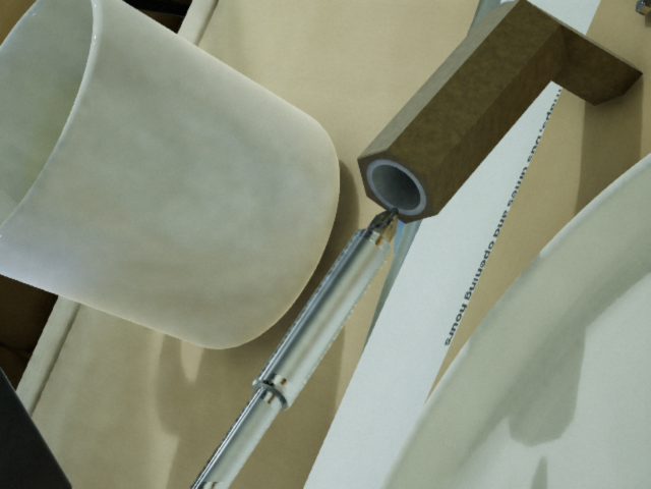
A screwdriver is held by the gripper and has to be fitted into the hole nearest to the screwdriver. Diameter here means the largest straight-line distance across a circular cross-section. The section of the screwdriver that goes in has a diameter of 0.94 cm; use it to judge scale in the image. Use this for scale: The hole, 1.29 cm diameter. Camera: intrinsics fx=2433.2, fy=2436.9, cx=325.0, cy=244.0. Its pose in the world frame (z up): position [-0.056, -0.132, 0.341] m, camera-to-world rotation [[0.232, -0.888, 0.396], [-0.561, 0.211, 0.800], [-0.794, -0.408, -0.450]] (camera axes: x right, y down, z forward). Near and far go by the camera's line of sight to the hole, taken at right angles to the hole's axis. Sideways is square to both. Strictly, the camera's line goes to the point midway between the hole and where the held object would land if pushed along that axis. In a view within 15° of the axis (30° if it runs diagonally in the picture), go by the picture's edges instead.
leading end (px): (396, 208)
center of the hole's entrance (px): (396, 187)
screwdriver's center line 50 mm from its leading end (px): (288, 370)
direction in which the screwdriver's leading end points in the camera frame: [0.47, -0.69, 0.55]
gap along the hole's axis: 6 mm
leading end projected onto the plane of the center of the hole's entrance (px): (410, 192)
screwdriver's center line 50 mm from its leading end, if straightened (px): (269, 354)
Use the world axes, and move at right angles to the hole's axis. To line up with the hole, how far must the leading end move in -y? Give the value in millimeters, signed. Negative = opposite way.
-3
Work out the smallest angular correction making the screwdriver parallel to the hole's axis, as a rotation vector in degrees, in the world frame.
[-1, 6, -1]
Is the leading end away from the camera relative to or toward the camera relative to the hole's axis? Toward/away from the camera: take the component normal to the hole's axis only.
toward
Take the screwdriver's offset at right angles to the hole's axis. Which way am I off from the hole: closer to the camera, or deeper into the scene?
Closer to the camera.
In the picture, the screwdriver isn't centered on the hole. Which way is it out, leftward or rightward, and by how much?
Rightward, 3 mm
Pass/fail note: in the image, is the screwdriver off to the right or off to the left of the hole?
Off to the right
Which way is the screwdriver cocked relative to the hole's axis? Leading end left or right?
left
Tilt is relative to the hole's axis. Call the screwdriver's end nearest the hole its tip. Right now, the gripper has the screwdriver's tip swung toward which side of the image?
Left
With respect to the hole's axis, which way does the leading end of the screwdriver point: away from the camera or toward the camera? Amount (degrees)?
0°
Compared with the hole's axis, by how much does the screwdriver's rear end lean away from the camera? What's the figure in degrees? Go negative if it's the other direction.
0
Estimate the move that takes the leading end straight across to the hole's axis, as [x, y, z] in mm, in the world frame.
[1.0, 2.8, 2.2]
